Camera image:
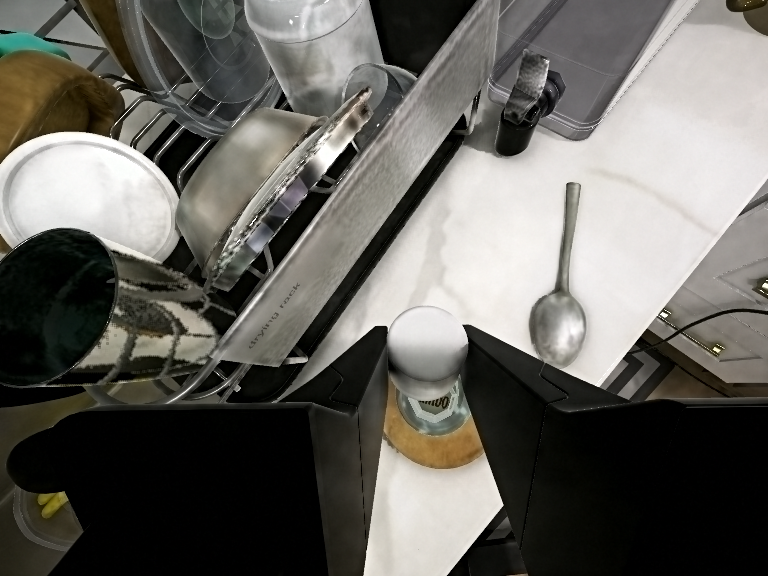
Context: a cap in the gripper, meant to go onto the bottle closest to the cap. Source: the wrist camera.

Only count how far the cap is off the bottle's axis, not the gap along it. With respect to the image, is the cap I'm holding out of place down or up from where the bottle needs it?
up
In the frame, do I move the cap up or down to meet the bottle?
down
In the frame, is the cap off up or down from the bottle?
up
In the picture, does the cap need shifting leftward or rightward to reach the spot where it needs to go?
It needs shifting rightward.
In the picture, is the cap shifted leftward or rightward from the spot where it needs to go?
It's shifted leftward.
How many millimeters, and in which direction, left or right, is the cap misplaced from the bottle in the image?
2 mm, left
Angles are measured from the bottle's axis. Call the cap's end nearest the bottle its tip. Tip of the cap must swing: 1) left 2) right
2
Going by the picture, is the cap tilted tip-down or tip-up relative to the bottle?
tip-down
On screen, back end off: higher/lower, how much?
Higher, 15.9°
